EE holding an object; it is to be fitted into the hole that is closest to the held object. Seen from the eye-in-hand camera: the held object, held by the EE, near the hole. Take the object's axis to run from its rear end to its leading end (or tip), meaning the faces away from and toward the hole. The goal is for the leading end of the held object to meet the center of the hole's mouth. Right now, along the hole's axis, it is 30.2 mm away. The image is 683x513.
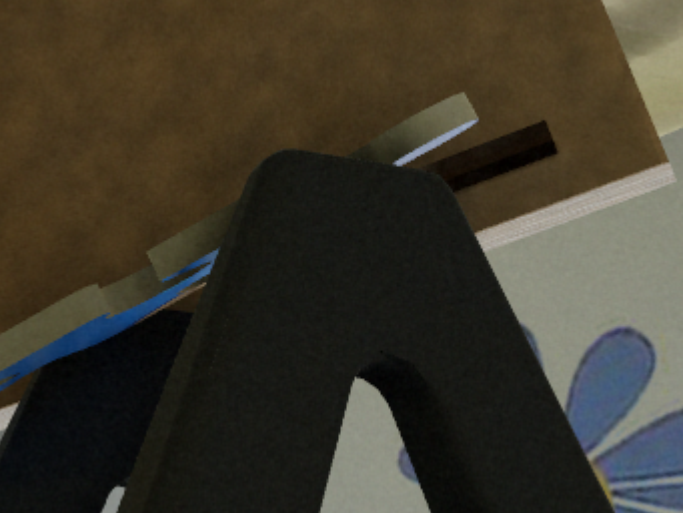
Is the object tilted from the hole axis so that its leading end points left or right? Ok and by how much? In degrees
0°

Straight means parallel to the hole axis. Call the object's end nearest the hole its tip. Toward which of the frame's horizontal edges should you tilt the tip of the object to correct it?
Toward the bottom edge

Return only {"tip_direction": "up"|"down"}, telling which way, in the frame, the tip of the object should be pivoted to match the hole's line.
{"tip_direction": "down"}

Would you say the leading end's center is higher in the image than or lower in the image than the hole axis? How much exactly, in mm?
3.5 mm lower

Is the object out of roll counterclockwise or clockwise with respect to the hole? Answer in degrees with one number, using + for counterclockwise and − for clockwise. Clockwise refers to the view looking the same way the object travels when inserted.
8

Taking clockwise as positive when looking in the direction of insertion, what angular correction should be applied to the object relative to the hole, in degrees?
8°

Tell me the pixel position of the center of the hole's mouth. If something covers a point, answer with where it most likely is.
(314, 225)

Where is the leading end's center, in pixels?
(240, 250)

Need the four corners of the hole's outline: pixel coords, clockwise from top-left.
(84, 294), (545, 119), (558, 153), (93, 327)

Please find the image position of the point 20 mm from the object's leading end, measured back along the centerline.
(166, 271)

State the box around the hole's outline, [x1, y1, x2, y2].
[84, 119, 558, 327]

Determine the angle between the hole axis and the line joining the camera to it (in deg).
14

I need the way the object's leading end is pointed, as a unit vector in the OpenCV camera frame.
[0.27, 0.14, 0.95]

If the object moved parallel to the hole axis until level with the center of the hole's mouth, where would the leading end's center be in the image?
(319, 259)

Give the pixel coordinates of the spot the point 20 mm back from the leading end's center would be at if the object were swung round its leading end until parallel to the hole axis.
(168, 242)
